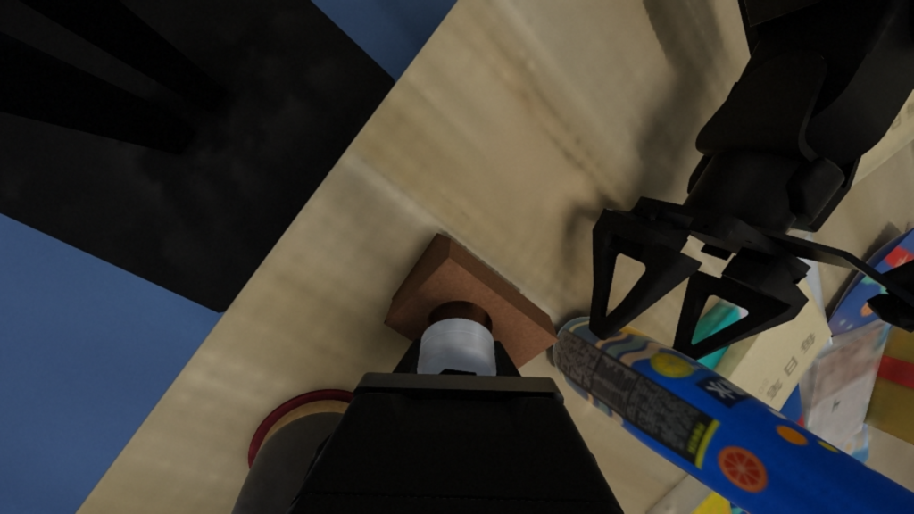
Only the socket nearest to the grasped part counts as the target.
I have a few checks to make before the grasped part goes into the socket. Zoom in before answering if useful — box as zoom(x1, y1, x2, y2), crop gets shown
zoom(370, 250, 520, 400)
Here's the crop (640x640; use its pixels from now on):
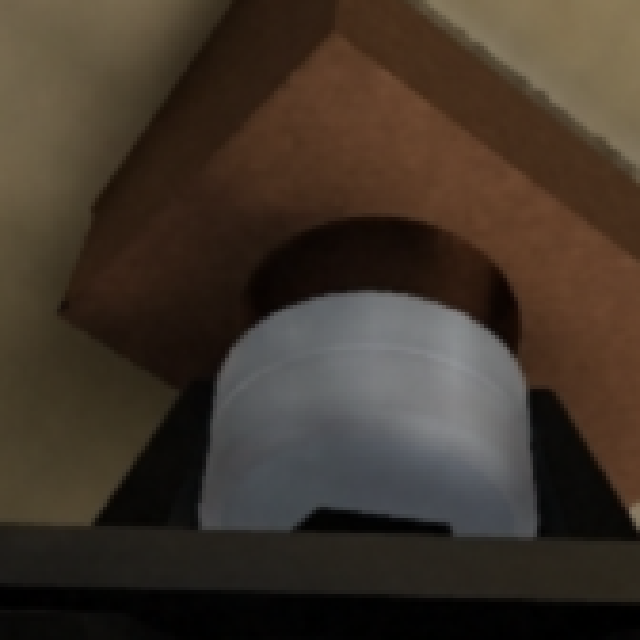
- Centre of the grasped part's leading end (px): [371, 401]
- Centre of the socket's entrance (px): [378, 330]
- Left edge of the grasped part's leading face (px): [216, 396]
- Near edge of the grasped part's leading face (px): [375, 288]
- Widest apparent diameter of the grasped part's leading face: 310 px
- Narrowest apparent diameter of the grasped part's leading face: 212 px
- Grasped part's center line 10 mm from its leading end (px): [369, 464]
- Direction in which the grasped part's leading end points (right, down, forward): [0.02, -0.54, 0.84]
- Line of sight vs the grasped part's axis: 49.1 degrees
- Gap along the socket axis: 23 mm
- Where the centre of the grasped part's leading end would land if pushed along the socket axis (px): [375, 288]
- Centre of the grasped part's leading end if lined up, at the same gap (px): [374, 446]
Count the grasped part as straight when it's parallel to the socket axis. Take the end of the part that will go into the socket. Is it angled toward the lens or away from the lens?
Toward the lens
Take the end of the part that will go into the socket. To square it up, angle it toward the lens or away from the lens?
Away from the lens
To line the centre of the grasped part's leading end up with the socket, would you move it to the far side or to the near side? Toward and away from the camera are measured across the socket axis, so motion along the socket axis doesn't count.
Far side
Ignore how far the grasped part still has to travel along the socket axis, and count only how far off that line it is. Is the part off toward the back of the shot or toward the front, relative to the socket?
Toward the front
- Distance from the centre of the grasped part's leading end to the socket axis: 8 mm
